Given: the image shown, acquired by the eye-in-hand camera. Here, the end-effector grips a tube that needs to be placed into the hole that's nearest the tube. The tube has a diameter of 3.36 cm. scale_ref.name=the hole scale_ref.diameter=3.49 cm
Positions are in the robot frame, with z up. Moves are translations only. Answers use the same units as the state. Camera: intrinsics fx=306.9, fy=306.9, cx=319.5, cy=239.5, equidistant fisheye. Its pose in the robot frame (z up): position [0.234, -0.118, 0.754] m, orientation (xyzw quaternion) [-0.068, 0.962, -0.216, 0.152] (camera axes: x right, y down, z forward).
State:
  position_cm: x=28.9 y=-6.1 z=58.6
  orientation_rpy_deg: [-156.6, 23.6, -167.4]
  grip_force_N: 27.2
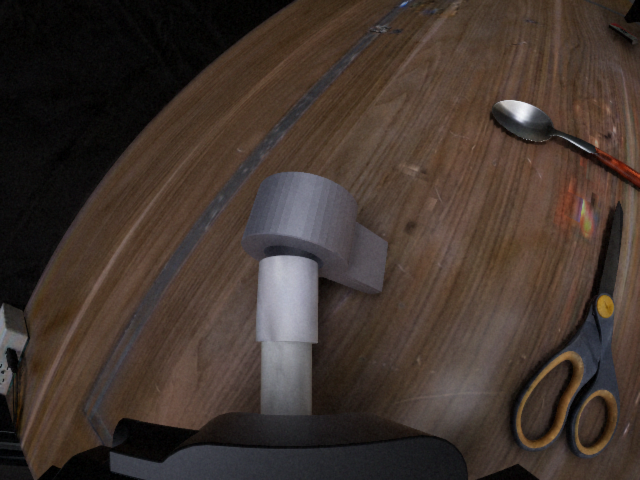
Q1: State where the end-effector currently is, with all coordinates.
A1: x=28.9 y=-6.1 z=58.6
